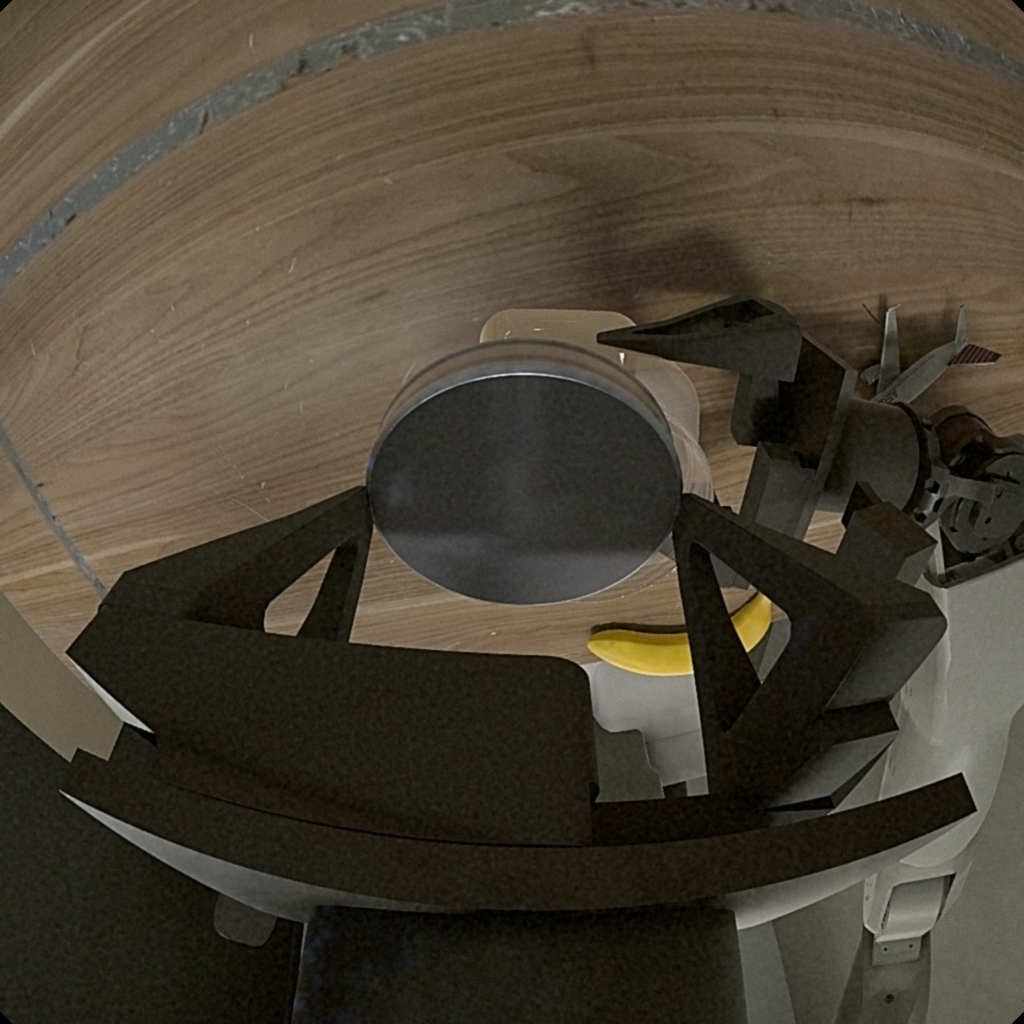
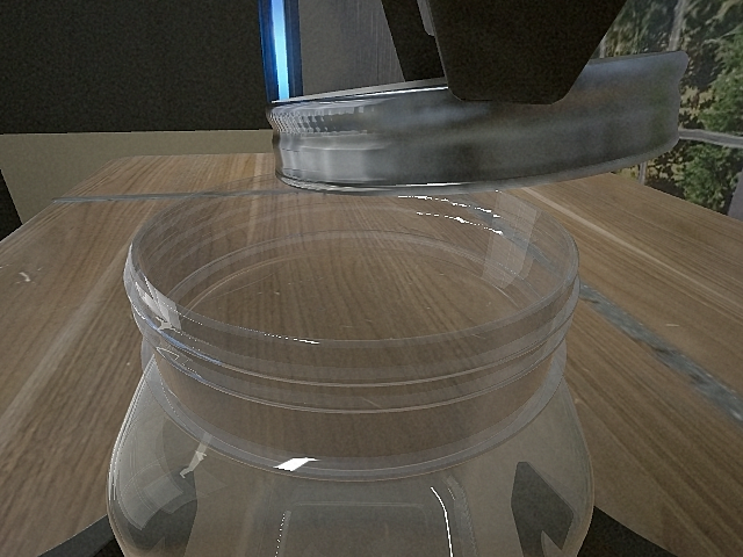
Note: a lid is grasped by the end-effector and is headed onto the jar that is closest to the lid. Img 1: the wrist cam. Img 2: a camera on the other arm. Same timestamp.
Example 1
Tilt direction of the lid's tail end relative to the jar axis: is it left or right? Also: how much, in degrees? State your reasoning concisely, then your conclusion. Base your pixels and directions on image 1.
Leading end at (524, 476)
10 mm back along its center line: (524, 500)
If it were straight, that would be at (526, 496)
The difference has a component of 3.6 px left
At about 3.71 px/mm, that's 3.6 / 3.71 = 1.0 mm
Its tail end leans asin(1.0 / 10) = 6° that way, so its leading end points right
=> Left, 6°

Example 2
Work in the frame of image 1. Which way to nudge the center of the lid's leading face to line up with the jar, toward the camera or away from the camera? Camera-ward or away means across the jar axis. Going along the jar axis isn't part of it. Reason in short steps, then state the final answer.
Image 1: leading end at (524, 476), jar at (603, 522)
Image 2: leading end at (457, 148), jar at (357, 218)
Let g be the gap along the axis, d the offset away from image 1's camera, and s the offset to the right in image 1
s ≈ -20.5 mm
In image 1 it looks -18.8 mm out along the axis: 0.63 g + 0.77 d + 0.08 s = -18.8
In image 2 it looks 16.8 mm out along the axis: 0.94 g - 0.08 d - 0.34 s = 16.8
Solving: g = 8.0 mm, d = -28.8 mm
=> Away

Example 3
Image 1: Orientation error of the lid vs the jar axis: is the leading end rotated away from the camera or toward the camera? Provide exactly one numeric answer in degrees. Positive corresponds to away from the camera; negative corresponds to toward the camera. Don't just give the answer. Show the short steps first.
Leading end at (524, 476)
10 mm back along its center line: (524, 500)
If it were straight, that would be at (526, 496)
The difference has a component of 3.6 px away from the camera
At about 3.07 px/mm, that's 3.6 / 3.07 = 1.2 mm
Its tail end leans asin(1.2 / 10) = 7° that way, so its leading end points toward the camera
=> -7
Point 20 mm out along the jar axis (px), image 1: (615, 562)
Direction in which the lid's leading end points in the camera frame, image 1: [0.03, -0.69, 0.72]
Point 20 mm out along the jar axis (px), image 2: (357, 106)
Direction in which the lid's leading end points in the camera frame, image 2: [0.12, 0.90, 0.42]
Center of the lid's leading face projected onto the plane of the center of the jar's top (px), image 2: (453, 181)
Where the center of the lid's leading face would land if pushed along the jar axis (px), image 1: (522, 462)
